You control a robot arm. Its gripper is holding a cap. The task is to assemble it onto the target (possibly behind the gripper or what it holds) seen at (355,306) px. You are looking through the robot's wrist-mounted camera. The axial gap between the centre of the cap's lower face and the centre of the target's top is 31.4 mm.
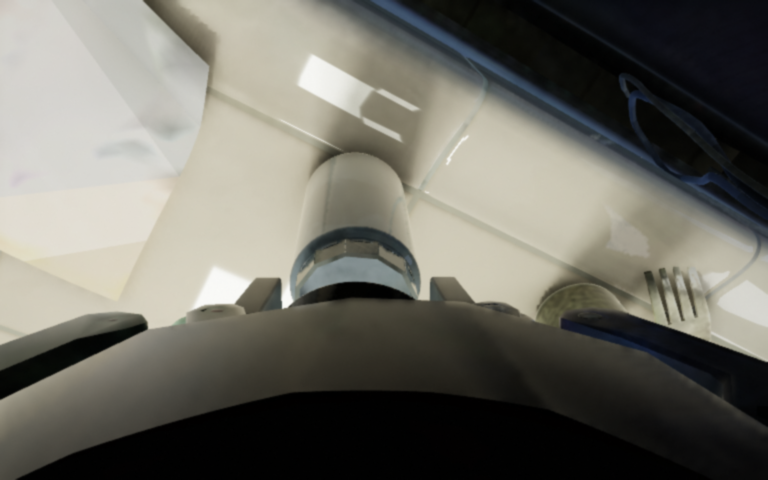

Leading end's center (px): x=356, y=354
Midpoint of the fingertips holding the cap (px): x=356, y=312
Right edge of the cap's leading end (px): x=443, y=353
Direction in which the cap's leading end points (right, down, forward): [-0.04, -0.48, 0.88]
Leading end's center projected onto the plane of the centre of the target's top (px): x=355, y=287
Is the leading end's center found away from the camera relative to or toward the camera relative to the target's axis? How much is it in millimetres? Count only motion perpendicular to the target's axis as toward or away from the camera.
7.1 mm toward
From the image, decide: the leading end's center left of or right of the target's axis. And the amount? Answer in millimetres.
0.0 mm
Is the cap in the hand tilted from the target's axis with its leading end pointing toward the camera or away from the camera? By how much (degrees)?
1 degree toward
